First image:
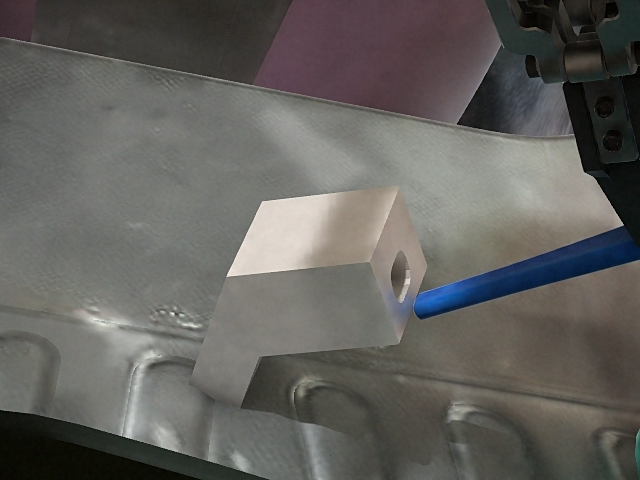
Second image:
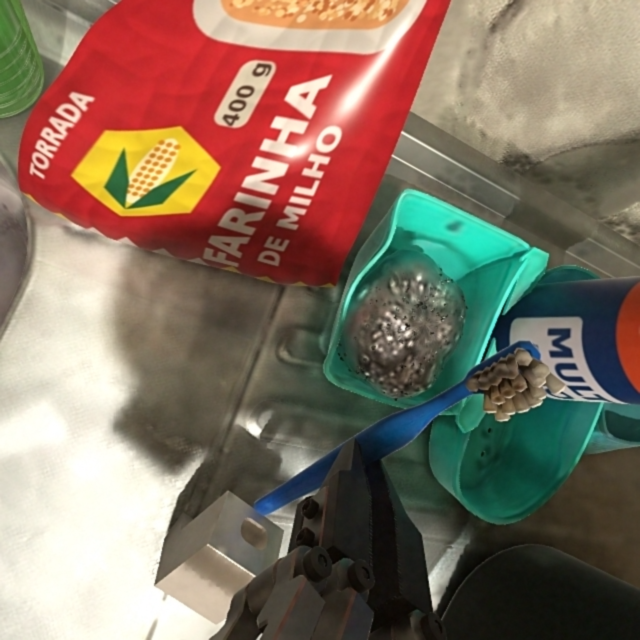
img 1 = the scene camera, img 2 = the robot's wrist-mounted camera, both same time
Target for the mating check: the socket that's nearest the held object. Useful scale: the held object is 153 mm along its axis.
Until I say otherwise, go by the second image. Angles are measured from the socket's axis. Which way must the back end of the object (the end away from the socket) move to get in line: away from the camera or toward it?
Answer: Away from the camera

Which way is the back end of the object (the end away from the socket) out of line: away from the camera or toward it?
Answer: Toward it

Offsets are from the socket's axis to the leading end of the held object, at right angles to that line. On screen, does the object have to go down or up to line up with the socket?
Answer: Down

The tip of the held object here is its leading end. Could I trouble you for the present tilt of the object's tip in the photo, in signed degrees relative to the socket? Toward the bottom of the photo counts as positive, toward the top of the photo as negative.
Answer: -5°

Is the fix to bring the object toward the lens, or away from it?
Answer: Toward the lens, 10 mm.

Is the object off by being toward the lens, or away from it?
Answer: Away from the lens, 10 mm.

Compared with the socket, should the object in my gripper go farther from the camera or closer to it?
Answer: It should go closer to the camera.
